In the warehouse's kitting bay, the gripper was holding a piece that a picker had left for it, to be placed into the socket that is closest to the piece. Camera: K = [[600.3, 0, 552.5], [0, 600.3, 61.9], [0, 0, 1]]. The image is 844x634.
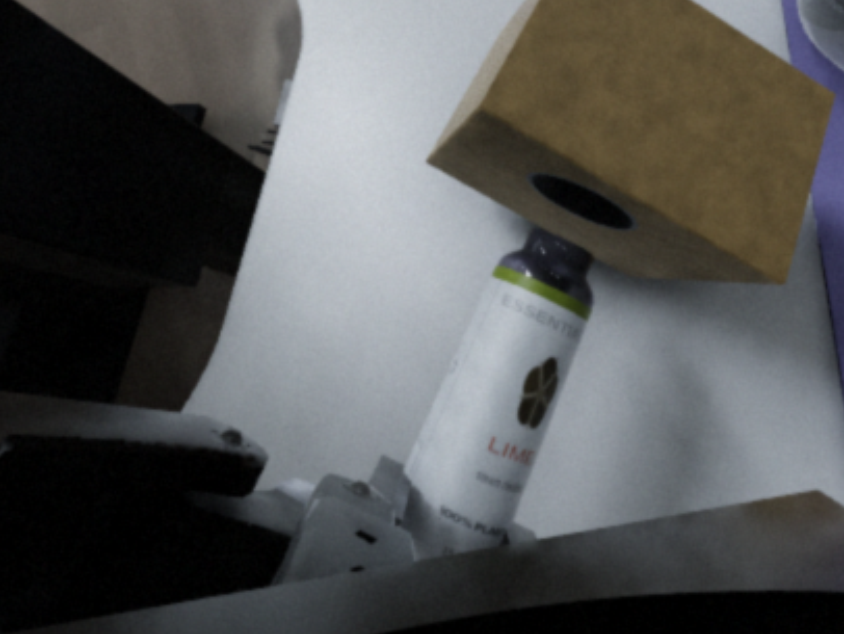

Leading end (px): (562,243)
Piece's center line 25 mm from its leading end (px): (516,353)
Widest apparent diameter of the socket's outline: 112 px
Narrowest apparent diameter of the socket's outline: 28 px
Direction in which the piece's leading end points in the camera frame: [0.40, -0.82, 0.41]
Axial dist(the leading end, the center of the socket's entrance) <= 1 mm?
No
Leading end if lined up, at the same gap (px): (562,245)
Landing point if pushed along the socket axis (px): (581,200)
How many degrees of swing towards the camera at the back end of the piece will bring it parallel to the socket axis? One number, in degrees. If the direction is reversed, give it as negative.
1
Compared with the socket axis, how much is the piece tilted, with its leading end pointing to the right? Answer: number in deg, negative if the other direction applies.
-1
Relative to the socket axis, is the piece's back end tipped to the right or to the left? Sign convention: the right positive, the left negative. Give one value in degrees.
1
